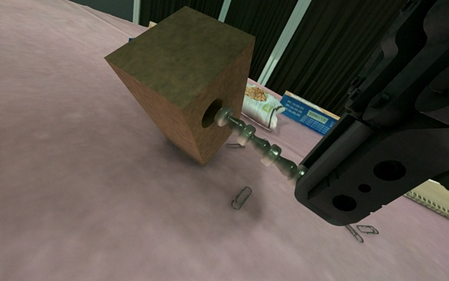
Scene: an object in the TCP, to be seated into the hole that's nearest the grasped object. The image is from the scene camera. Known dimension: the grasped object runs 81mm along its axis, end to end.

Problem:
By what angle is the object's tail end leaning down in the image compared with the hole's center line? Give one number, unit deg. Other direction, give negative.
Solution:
+5

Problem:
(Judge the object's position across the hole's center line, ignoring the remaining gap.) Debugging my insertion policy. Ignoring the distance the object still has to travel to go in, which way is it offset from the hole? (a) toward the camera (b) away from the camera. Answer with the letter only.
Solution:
b

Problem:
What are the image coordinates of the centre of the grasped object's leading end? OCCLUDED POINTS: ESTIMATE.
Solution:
[220, 113]

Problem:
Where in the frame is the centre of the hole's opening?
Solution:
[212, 113]

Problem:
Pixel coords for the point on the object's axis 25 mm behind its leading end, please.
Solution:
[256, 141]

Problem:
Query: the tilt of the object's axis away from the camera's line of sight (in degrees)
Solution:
71

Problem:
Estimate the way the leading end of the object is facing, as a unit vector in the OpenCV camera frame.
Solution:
[-0.76, -0.62, 0.19]

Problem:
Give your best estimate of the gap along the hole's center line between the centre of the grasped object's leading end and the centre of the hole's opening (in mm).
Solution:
1.8
